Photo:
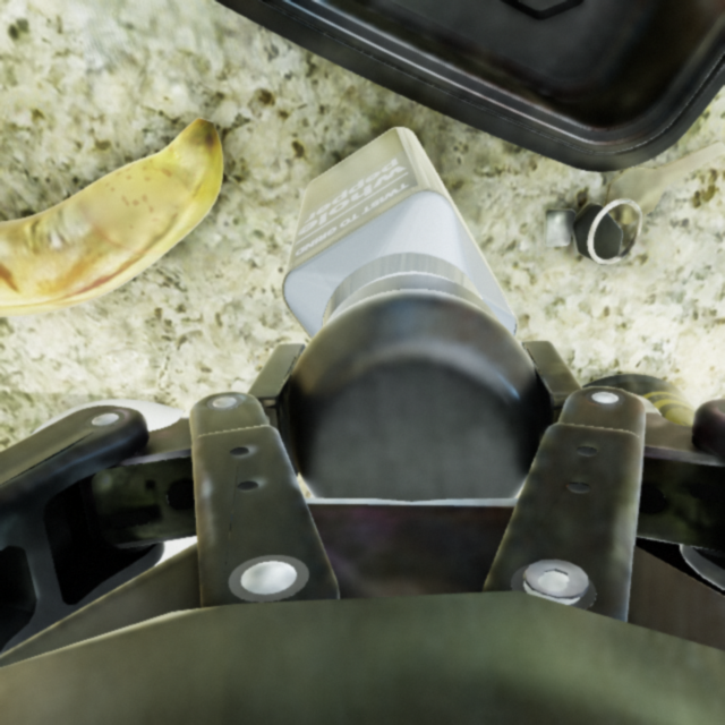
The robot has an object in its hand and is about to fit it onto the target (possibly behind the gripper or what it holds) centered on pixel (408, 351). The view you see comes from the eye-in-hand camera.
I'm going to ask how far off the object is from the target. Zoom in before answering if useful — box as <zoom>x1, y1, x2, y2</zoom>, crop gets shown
<zoom>260, 190, 630, 560</zoom>
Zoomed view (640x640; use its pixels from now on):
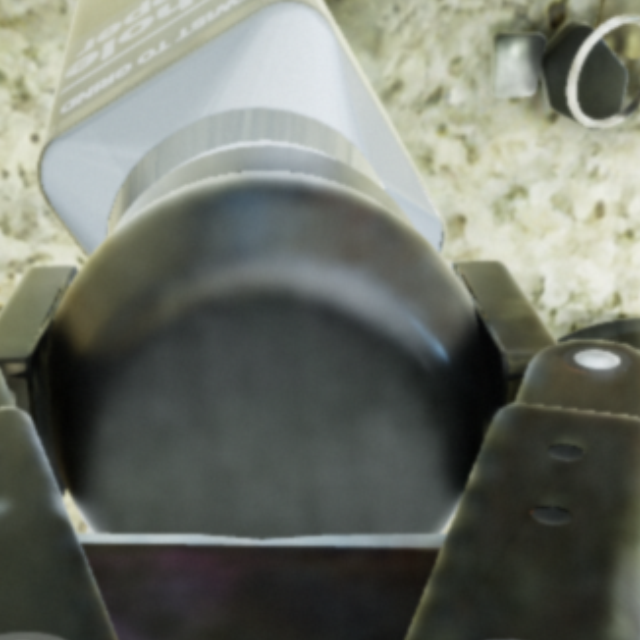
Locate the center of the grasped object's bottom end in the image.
[263, 307]
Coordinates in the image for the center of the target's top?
[256, 278]
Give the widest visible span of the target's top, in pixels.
292
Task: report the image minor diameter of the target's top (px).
259
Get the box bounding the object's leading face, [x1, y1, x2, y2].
[97, 144, 433, 454]
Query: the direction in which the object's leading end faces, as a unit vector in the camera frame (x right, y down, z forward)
[0.06, -0.38, 0.92]
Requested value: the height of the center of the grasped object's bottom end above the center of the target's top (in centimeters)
0.57
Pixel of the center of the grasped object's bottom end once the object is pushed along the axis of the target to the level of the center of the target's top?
[259, 289]
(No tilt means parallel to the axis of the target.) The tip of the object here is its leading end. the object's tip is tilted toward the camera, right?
no
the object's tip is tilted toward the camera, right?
no
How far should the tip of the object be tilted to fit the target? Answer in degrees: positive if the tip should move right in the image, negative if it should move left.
-4°
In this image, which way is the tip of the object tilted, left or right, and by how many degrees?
Right, 4 degrees
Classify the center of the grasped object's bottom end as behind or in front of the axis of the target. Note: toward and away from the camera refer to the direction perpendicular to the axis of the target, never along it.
behind
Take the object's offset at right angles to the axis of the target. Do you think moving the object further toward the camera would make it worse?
No
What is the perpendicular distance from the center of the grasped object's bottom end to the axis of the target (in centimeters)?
0.18
